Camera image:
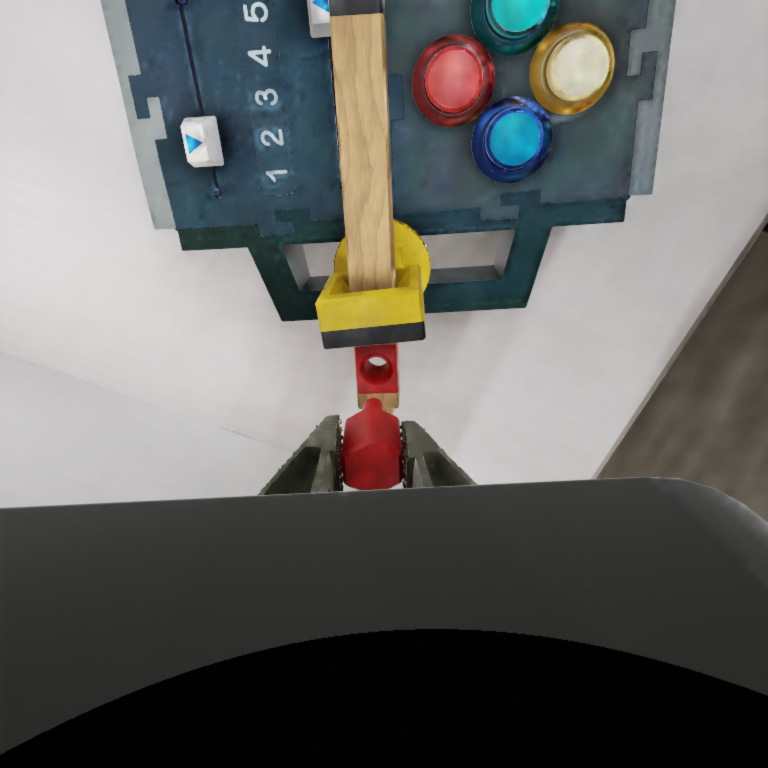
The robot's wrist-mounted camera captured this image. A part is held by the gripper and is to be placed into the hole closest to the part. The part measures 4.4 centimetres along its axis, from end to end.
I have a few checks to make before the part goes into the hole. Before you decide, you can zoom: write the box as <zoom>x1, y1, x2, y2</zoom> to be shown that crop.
<zoom>300, 300, 440, 440</zoom>
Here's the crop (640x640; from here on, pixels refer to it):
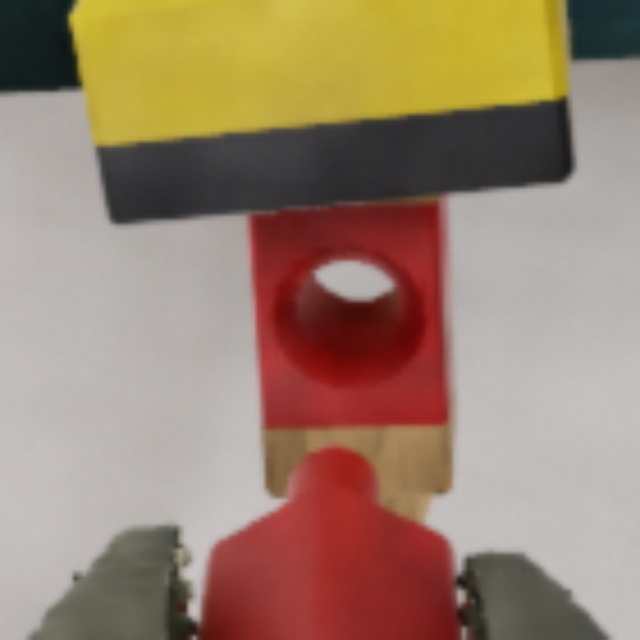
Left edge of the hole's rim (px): (278, 307)
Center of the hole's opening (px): (348, 318)
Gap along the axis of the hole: 19.9 mm
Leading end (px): (334, 460)

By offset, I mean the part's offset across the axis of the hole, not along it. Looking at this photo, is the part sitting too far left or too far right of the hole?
It's sitting too far right.

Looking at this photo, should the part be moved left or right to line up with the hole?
It should be moved left.

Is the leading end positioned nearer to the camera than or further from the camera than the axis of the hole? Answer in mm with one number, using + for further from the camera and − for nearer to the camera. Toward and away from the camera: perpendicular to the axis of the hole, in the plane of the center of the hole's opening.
3.1

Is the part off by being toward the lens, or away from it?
Away from the lens, 3.1 mm.
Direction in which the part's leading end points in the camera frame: [-0.01, -0.41, 0.91]
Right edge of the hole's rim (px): (417, 328)
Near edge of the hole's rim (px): (357, 254)
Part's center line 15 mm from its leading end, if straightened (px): (320, 555)
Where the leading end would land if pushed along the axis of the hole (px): (350, 352)
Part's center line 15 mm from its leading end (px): (333, 553)
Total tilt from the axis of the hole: 4 degrees
